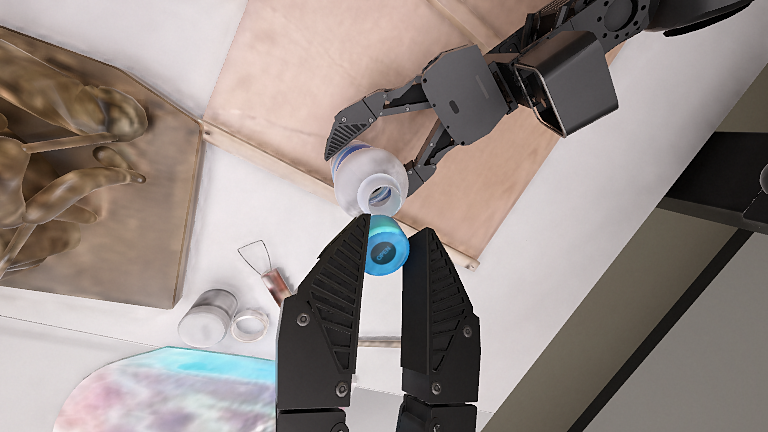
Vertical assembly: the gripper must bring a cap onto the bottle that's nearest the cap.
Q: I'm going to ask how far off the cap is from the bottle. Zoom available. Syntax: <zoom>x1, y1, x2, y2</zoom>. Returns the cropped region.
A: <zoom>300, 140, 430, 270</zoom>
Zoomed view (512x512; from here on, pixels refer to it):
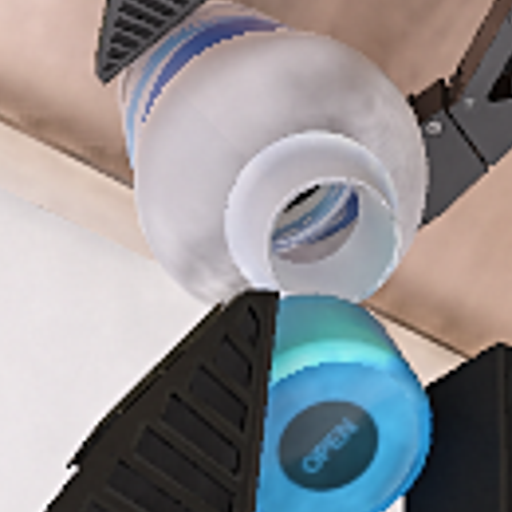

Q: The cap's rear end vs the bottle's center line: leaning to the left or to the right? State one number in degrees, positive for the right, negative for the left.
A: 1

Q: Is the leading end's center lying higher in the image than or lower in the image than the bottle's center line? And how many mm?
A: Lower, 13 mm

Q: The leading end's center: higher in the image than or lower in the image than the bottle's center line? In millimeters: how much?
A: Lower, 13 mm

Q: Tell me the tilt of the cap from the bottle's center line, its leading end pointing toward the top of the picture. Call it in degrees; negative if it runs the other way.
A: 4

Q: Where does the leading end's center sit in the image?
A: [300, 388]

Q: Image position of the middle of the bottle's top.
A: [332, 243]

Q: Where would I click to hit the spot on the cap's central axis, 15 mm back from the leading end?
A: [325, 439]

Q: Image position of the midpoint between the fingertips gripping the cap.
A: [348, 352]

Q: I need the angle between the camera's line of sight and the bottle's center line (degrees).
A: 21 degrees

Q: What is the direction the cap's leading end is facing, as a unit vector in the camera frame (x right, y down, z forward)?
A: [-0.25, -0.38, 0.89]

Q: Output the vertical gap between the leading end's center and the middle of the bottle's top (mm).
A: 30 mm

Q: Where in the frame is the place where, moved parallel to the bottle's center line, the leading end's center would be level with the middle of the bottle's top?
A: [267, 319]
